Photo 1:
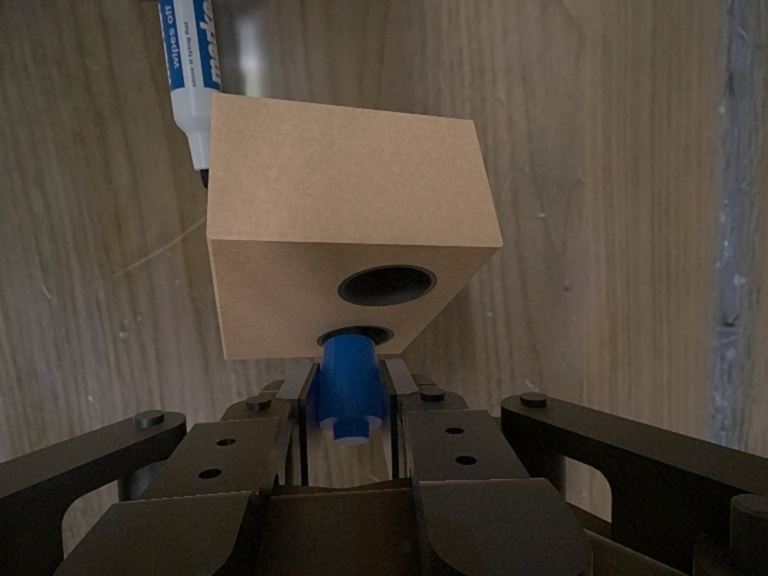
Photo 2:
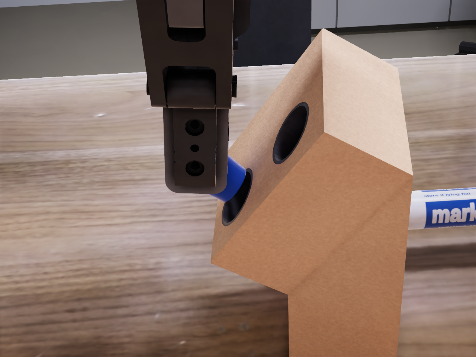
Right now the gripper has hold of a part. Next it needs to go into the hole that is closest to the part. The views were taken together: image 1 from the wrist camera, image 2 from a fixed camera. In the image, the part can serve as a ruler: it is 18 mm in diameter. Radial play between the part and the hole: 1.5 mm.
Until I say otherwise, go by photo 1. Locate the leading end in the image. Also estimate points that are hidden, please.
[349, 344]
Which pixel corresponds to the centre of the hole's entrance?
[355, 338]
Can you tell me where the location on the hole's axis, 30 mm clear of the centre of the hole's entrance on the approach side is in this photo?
[365, 439]
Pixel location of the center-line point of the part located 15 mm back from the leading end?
[350, 393]
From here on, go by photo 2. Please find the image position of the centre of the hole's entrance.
[236, 197]
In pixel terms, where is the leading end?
[234, 185]
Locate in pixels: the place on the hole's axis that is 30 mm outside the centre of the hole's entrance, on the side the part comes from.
[166, 165]
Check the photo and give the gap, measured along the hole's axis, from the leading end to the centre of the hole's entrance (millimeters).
3 mm
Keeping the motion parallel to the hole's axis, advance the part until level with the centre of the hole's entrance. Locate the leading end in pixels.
[240, 187]
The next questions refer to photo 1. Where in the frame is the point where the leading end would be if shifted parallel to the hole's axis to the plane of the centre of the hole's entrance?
[348, 336]
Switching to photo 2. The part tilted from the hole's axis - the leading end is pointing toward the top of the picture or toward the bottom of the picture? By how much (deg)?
down, 8°
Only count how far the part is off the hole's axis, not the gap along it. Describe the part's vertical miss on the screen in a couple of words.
Too far up
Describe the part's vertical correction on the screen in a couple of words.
Move it down
